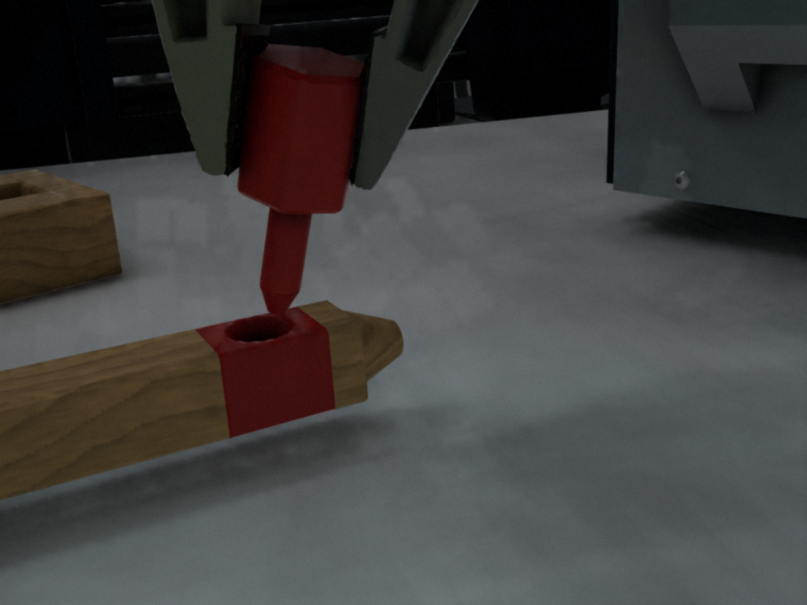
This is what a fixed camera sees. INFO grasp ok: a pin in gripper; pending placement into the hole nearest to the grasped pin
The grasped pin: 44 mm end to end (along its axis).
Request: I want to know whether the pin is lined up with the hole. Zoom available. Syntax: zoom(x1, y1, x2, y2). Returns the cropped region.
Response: zoom(90, 150, 410, 470)
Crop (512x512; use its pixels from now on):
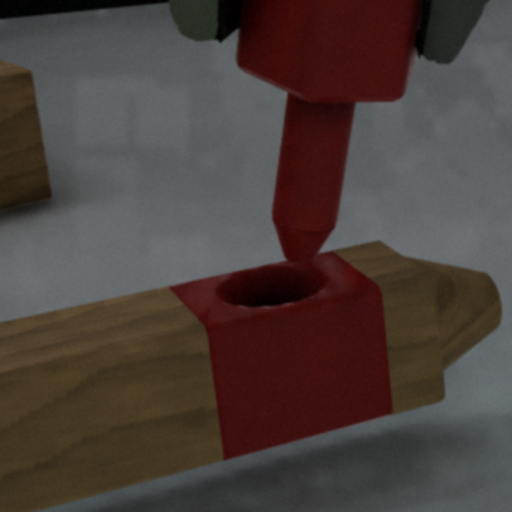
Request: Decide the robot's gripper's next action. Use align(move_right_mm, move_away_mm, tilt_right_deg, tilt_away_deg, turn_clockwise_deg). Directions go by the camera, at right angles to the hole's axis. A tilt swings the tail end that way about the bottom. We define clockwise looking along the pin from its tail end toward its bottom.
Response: align(-3.2, 6.2, -12, 11, 0)
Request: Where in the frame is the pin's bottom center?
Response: (298, 258)
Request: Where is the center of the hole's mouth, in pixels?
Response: (271, 286)
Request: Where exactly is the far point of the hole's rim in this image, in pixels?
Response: (270, 269)
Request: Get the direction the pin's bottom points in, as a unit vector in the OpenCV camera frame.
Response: [-0.19, 0.87, 0.46]
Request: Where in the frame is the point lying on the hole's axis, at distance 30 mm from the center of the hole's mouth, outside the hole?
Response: (240, 22)
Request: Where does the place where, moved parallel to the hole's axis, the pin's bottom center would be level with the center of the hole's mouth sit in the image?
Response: (303, 301)
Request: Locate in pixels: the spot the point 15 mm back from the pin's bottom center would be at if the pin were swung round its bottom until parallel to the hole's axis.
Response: (283, 124)
